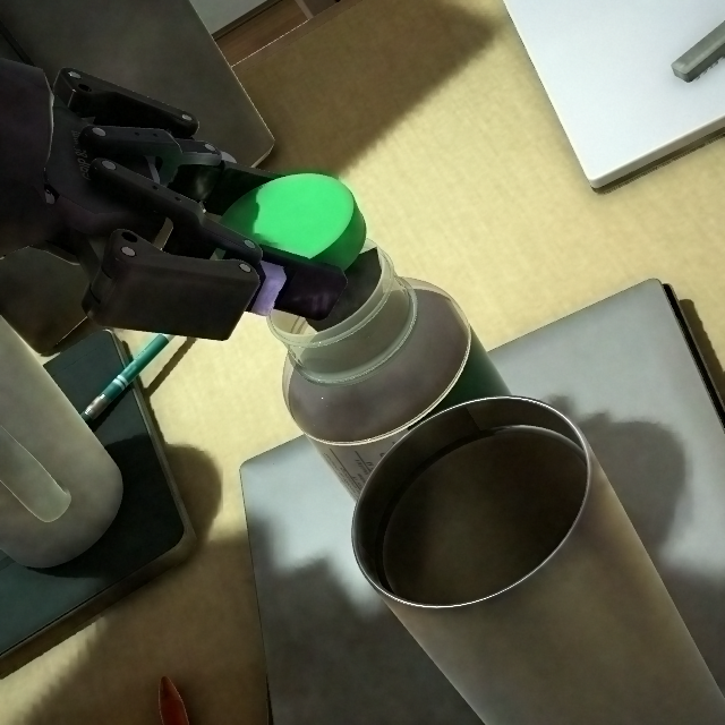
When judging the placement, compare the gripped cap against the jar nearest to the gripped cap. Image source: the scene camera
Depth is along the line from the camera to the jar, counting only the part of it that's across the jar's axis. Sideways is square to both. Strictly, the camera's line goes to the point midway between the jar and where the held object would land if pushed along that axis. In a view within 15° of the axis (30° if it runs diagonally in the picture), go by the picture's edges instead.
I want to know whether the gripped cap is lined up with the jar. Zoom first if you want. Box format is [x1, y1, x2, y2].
[150, 130, 450, 430]
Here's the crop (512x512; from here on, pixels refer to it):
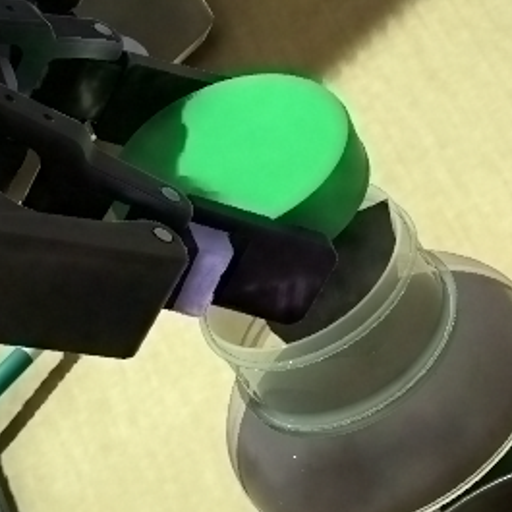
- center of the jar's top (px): (297, 263)
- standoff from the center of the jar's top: 6.7 mm
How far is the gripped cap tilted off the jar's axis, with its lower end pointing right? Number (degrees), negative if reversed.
-9
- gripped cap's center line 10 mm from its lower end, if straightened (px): (226, 169)
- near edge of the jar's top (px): (338, 324)
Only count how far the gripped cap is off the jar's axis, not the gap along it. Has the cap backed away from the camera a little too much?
Yes
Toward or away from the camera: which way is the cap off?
Away from the camera
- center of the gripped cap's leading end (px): (246, 199)
